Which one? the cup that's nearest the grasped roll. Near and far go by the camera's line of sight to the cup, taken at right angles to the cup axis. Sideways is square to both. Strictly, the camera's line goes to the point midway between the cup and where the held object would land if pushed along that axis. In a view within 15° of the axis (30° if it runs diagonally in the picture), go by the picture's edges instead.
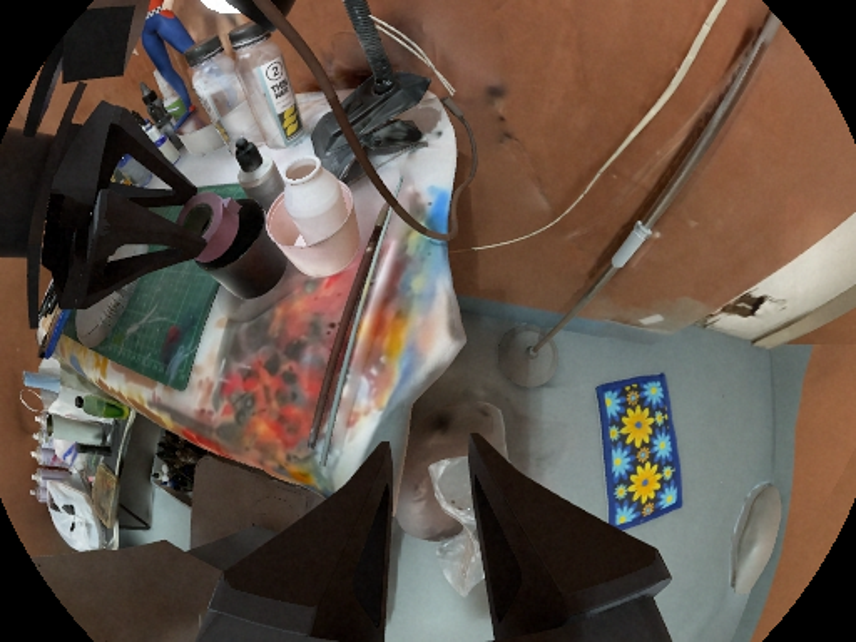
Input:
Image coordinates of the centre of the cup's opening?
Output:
(226, 231)
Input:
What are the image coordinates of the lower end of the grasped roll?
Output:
(213, 231)
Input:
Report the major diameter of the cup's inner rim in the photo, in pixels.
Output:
84
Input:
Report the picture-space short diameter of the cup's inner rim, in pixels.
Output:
50
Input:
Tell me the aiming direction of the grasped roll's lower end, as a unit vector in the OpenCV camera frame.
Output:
[0.00, 0.13, 0.99]
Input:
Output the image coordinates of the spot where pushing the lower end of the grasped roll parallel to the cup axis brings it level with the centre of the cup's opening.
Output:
(228, 249)
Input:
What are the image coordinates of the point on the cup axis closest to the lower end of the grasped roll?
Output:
(212, 213)
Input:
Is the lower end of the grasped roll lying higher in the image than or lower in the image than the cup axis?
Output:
lower
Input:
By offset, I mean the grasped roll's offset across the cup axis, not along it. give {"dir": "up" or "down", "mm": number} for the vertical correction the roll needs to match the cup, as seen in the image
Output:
{"dir": "up", "mm": 7.1}
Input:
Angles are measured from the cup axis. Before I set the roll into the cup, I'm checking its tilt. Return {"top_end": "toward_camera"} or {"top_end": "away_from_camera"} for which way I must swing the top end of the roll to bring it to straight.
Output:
{"top_end": "away_from_camera"}
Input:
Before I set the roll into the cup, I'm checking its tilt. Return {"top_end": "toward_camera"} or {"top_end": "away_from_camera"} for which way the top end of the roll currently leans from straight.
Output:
{"top_end": "toward_camera"}
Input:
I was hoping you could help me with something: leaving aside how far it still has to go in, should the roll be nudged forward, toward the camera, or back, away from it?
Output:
back
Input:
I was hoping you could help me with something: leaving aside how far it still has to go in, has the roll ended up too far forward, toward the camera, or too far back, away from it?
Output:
forward
